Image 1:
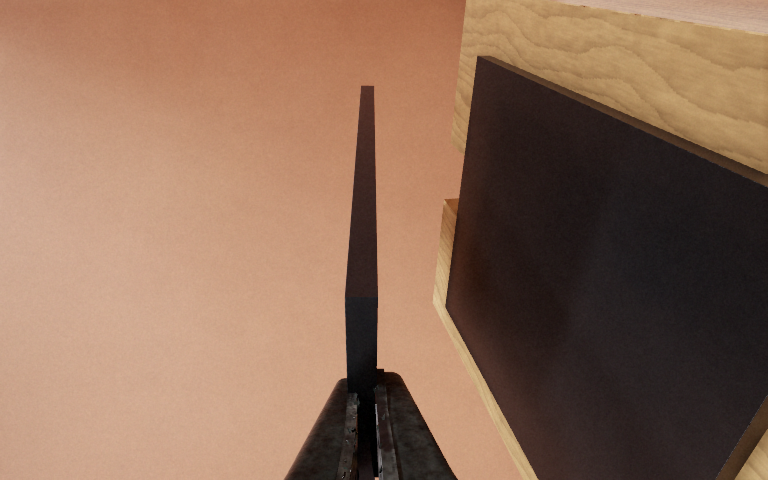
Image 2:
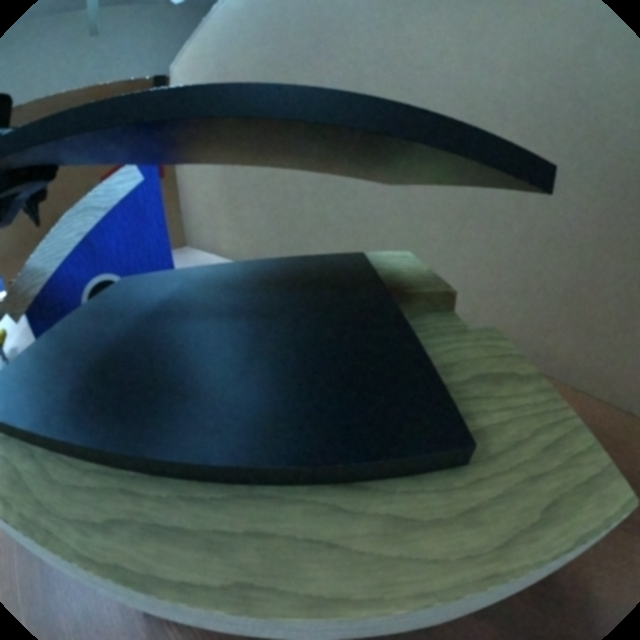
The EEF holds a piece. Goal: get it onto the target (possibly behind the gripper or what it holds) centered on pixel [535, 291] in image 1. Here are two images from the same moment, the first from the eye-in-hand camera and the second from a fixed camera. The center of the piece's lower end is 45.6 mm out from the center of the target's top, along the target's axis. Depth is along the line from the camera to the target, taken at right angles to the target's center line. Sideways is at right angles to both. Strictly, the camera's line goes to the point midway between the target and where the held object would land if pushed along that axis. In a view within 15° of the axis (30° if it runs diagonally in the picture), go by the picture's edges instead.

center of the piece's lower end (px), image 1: (373, 310)
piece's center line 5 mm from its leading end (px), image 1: (357, 310)
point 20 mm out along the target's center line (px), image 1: (473, 298)
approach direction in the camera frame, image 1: [0.97, -0.08, 0.21]
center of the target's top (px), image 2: (183, 310)
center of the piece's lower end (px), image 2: (226, 155)
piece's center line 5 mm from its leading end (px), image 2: (228, 140)
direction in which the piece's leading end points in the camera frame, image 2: [-0.14, 0.89, 0.42]
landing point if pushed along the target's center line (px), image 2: (244, 289)
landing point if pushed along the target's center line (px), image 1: (502, 296)

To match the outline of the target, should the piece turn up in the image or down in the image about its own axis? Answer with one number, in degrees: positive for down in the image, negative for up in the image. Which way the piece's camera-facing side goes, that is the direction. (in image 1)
-1

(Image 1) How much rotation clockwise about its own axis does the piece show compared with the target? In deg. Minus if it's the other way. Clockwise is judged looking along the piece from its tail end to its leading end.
1

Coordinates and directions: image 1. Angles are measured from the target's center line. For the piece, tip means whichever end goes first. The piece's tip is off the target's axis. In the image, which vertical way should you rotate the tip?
Up

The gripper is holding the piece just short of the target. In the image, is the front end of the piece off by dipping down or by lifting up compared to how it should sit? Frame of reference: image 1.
down

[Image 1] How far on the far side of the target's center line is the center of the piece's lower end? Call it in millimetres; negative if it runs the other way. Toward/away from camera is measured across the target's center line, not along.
23

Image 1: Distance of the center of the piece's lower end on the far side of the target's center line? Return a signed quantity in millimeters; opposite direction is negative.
23

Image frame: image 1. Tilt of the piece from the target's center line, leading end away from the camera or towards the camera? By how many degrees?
towards, 10°

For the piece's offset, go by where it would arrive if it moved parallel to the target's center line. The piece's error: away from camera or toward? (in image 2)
Away from the camera.
